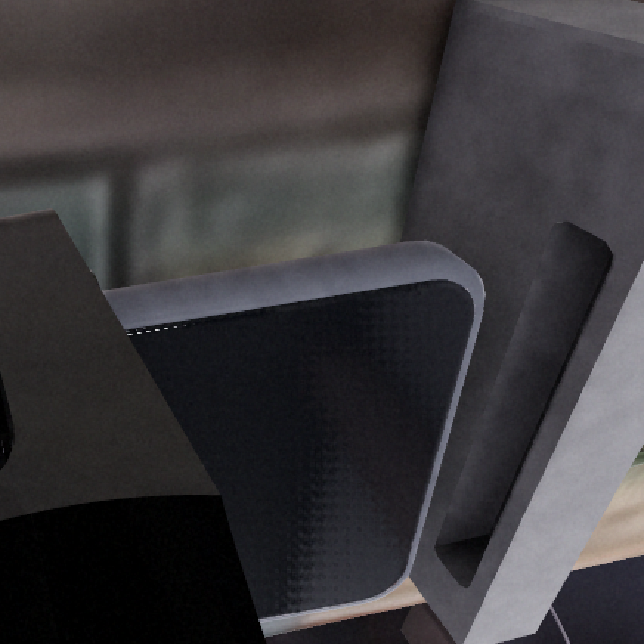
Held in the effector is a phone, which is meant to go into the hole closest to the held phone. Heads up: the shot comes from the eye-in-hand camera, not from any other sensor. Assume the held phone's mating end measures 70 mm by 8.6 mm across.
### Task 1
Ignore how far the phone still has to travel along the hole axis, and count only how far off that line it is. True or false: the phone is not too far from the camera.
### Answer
True
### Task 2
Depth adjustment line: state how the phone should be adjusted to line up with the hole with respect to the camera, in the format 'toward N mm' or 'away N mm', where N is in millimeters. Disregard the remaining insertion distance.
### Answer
away 1.7 mm
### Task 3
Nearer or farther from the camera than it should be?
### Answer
nearer
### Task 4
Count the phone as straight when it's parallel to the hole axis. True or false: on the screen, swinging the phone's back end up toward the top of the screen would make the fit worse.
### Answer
True
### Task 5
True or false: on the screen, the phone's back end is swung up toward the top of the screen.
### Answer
True
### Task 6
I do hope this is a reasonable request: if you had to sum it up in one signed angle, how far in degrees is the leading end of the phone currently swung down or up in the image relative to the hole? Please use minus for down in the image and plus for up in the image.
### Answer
-2°
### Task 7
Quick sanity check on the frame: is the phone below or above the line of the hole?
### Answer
Above
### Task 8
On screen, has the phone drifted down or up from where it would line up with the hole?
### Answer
Up
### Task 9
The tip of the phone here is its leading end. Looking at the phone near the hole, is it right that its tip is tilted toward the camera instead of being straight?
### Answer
Yes
